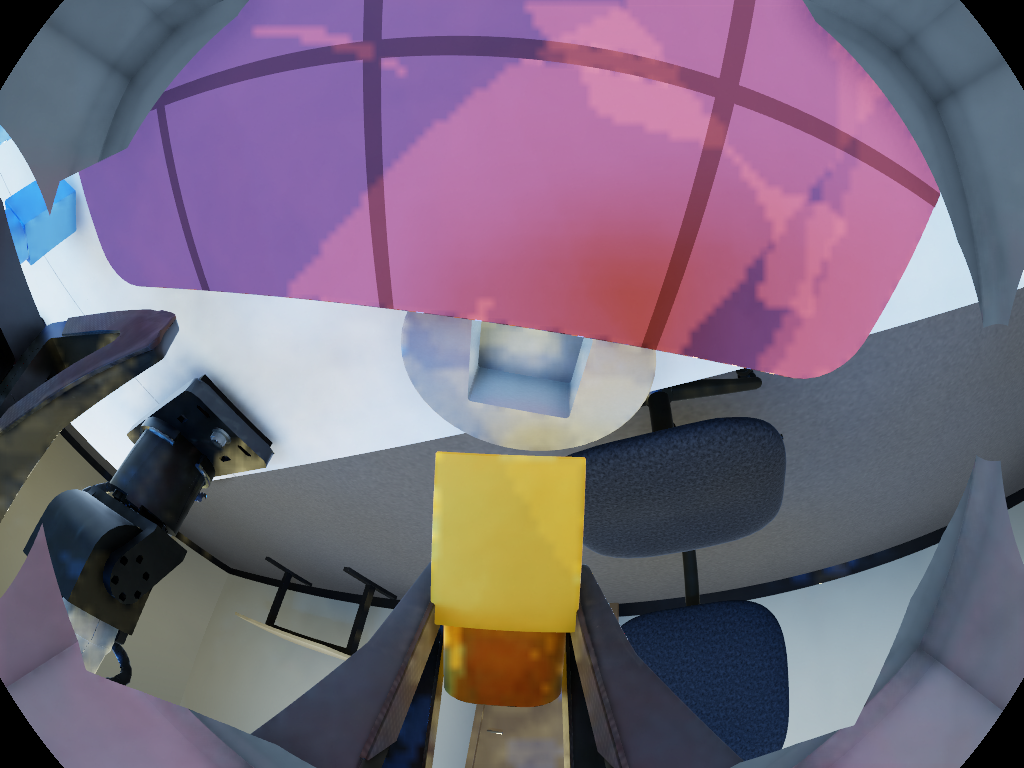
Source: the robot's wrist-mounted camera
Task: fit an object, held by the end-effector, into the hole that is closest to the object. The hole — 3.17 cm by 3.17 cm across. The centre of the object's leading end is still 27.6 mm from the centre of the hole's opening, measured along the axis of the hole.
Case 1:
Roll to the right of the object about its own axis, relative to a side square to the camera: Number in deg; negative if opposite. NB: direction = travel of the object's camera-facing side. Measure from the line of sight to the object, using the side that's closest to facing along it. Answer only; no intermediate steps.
-2

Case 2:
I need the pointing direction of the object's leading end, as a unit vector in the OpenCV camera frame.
[0.04, -0.98, 0.20]

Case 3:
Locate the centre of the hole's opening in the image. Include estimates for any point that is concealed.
[524, 372]

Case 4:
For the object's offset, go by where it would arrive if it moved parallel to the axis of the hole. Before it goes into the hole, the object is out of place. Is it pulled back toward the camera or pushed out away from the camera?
Pushed out

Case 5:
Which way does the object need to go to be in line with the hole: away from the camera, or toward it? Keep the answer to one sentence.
It needs to go toward the camera.

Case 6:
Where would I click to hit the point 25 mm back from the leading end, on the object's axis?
[508, 559]

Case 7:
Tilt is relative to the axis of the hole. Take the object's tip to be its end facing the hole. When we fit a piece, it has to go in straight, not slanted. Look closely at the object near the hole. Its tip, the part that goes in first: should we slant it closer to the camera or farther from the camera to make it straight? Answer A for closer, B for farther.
B

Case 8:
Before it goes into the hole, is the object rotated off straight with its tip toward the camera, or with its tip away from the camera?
It's rotated with its tip toward the camera.

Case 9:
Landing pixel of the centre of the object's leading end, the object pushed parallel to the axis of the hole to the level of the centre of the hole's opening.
[526, 378]

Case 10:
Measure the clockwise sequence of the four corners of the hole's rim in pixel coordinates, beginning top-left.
[472, 316], [593, 338], [568, 418], [467, 400]

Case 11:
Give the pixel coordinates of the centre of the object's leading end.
[513, 456]

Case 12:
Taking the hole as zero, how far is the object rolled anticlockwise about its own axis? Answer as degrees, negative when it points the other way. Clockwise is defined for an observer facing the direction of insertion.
6

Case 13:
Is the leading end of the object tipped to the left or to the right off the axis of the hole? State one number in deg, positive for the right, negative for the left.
-8

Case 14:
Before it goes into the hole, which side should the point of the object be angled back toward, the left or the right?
It should be angled back toward the right.

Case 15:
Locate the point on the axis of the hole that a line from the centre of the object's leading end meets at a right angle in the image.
[510, 450]

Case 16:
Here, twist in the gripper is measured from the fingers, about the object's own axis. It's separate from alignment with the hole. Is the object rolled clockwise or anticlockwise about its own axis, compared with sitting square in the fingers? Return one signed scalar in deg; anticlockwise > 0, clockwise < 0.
2

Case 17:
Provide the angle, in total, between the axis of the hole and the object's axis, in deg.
35
